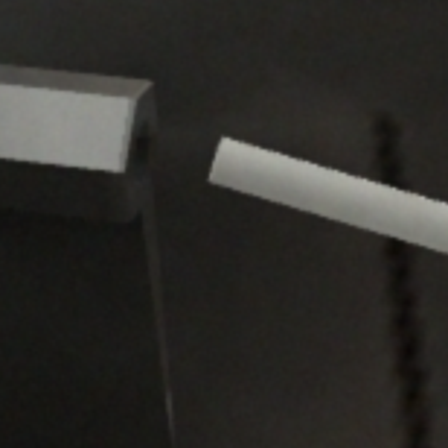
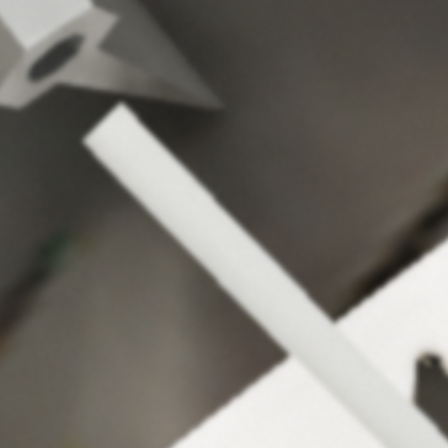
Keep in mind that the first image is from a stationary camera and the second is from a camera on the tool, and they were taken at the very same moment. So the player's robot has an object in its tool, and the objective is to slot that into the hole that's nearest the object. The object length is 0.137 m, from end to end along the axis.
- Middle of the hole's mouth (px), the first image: (141, 151)
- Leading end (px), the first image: (215, 159)
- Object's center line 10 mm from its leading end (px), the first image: (318, 190)
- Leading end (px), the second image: (101, 122)
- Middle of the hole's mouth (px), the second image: (55, 58)
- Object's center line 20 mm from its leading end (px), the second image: (263, 289)
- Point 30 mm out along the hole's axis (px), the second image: (271, 330)
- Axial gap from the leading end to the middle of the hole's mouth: 7.1 mm
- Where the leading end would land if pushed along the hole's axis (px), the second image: (52, 59)
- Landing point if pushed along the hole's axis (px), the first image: (141, 150)
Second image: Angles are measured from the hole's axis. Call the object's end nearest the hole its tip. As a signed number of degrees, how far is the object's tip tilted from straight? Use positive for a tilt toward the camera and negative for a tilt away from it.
+16°
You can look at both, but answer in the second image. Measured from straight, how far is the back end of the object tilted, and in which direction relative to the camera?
16°, away from the camera
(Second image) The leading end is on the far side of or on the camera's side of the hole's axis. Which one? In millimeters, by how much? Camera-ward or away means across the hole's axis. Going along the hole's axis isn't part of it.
0.3 mm to the camera's side
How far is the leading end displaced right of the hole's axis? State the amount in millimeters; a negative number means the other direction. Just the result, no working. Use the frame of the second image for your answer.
-0.2
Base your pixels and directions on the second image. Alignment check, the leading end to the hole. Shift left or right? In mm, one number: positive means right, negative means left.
0.2
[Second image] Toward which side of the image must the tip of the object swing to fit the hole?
Right
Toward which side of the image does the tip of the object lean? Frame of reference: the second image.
Left
